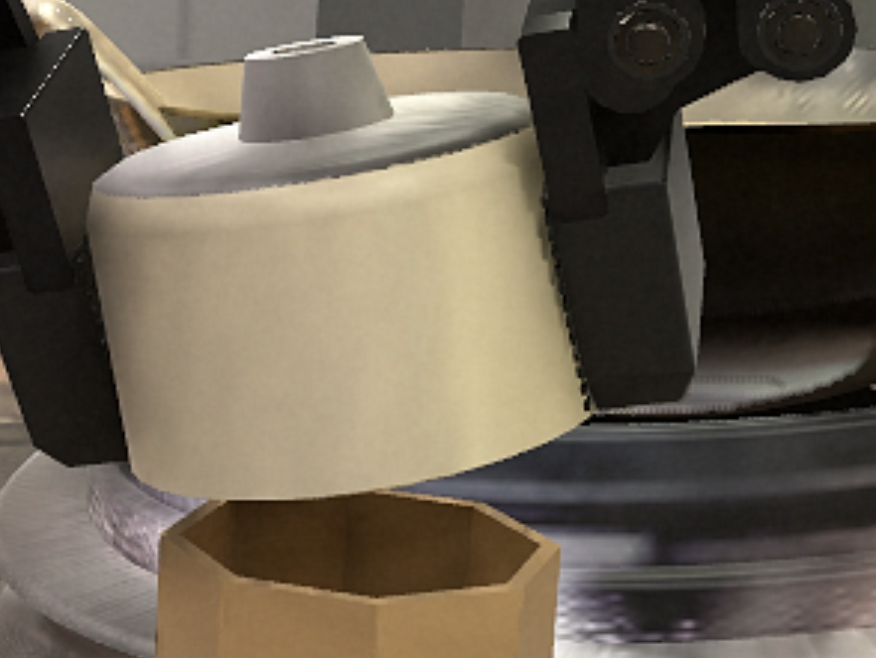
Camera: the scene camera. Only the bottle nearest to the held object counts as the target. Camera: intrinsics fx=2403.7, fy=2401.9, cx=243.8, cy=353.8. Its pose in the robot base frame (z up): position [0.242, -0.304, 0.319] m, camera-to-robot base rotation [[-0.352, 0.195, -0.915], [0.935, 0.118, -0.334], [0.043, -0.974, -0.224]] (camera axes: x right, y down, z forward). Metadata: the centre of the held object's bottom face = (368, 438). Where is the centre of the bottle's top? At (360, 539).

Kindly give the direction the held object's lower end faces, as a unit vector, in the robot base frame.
[-0.08, 0.19, -0.98]
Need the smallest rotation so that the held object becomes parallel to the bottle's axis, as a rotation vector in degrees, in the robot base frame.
[-11, -5, 0]
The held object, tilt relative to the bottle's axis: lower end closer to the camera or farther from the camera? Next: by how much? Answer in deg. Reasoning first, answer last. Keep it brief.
If it were straight, the held object would be seen about 75° from end-on
It's seen about 74° from end-on
Its rear end leans 75 - 74 = 1° closer to the camera, so its lower end points farther from the camera
=> farther, 1°
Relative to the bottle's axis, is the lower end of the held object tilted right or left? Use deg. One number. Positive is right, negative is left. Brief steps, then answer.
Lower end at (368, 438)
30 mm back along its center line: (305, 58)
If it were straight, that would be at (389, 52)
The difference has a component of 83.6 px left
At about 13.35 px/mm, that's 83.6 / 13.35 = 6.3 mm
Its rear end leans asin(6.3 / 30) = 12° that way, so its lower end points right
=> 12
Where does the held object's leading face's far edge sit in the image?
(370, 379)
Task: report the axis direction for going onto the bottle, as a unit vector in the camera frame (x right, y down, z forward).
[-0.04, 0.97, 0.22]
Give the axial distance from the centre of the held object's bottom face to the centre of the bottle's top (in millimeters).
8.3 mm
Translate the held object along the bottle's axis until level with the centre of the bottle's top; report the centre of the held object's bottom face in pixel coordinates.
(362, 540)
